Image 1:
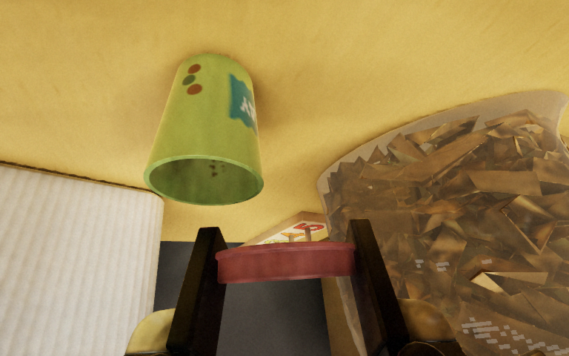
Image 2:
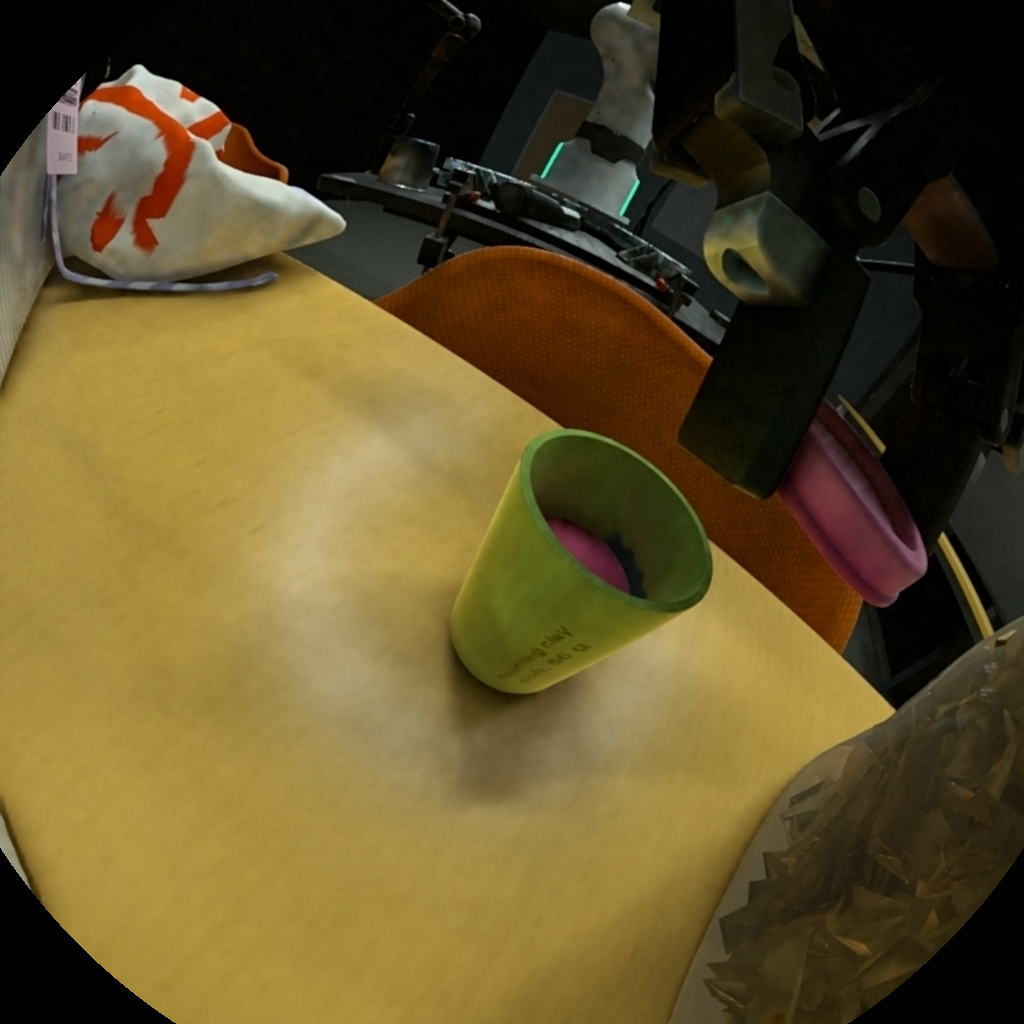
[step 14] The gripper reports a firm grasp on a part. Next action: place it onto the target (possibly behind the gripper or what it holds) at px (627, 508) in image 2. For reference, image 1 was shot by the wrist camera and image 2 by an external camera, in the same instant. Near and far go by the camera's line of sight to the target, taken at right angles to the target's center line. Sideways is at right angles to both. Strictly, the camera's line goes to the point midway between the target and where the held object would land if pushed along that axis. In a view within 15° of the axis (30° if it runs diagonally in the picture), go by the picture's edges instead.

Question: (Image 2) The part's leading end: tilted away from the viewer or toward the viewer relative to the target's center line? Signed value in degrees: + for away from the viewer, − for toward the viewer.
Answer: +4
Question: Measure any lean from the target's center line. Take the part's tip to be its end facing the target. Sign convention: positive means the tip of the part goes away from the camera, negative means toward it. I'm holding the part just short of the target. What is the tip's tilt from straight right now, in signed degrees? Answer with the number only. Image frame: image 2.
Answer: 4
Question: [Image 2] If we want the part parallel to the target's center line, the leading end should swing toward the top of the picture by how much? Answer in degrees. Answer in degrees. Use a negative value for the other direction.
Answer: -3
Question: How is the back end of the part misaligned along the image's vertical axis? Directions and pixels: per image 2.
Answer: Tilted down
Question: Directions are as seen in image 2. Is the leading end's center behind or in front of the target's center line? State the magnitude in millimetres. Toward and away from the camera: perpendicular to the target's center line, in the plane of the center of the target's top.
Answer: 16.2 mm behind
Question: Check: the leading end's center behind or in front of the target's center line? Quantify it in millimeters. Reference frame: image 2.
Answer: 16.2 mm behind
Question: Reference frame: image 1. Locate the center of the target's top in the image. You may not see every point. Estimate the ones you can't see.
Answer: [207, 185]
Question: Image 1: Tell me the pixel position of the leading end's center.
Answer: [285, 251]
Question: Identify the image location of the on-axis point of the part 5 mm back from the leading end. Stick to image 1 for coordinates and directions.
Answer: [286, 265]
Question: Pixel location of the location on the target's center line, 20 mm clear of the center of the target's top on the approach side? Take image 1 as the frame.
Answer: [202, 236]
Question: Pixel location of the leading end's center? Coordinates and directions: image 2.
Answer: [826, 490]
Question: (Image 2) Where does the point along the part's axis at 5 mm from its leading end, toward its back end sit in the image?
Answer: [844, 474]
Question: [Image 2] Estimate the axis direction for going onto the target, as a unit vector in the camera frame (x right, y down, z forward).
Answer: [-0.40, 0.63, 0.67]
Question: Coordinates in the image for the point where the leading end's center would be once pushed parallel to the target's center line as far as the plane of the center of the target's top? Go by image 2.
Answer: [736, 571]
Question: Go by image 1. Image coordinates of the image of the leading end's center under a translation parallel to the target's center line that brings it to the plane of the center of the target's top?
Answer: [281, 184]
